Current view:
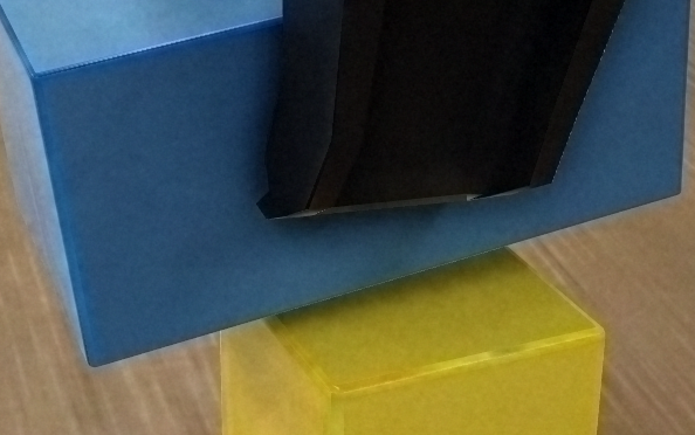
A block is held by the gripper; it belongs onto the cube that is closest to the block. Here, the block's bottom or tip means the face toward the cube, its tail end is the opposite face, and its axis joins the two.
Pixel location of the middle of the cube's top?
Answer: (407, 291)

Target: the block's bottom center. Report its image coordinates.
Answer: (346, 201)

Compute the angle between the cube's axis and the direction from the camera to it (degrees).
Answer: 62

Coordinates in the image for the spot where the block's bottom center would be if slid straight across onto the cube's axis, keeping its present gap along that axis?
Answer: (408, 238)

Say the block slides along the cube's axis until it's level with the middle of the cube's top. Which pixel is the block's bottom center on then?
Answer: (345, 252)

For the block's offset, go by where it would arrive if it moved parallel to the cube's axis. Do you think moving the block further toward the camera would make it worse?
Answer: No

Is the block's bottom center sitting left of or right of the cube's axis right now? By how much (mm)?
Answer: 6.3 mm left

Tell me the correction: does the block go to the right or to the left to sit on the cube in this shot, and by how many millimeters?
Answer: To the right, 6.3 millimeters

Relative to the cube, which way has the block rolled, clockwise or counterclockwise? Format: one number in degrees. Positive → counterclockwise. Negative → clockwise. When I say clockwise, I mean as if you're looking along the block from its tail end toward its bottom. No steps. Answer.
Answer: -4

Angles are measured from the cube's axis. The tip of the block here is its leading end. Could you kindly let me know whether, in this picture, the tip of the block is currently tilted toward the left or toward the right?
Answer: The tip is tilted toward the right.

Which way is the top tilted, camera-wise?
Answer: Toward the camera.

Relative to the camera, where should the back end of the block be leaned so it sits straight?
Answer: Away from the camera

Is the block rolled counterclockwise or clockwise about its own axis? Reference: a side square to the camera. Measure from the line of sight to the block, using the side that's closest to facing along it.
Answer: Counterclockwise
